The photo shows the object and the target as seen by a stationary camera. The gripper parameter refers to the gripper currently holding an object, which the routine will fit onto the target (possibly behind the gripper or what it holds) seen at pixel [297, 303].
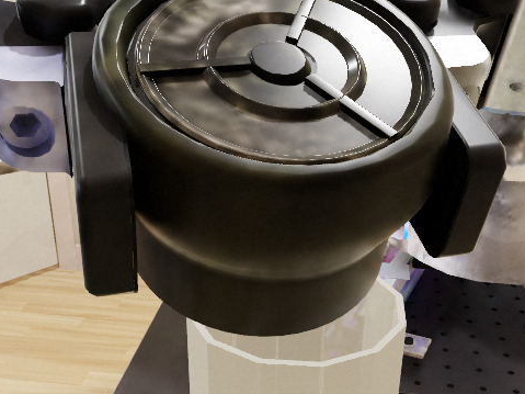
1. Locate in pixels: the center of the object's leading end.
(257, 232)

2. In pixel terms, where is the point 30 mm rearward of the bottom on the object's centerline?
(275, 106)

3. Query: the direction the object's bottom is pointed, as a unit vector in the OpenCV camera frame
[-0.15, 0.60, 0.79]

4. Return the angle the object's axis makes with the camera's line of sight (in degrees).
40°

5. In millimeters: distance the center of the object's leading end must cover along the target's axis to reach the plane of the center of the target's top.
13.4 mm

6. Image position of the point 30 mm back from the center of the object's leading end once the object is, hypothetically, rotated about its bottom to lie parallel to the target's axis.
(258, 67)

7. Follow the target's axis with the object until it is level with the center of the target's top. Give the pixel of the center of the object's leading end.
(257, 295)

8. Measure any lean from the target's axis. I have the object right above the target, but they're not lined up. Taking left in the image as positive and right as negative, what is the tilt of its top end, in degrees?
-6°

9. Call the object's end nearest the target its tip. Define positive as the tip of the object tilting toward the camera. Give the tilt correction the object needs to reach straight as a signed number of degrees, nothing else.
25

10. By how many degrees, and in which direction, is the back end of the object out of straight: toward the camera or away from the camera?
25°, toward the camera

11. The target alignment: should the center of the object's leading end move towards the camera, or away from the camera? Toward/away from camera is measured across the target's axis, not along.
Towards

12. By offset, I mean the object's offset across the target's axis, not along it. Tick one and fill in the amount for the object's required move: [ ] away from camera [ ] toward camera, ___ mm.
Toward camera, 2.9 mm
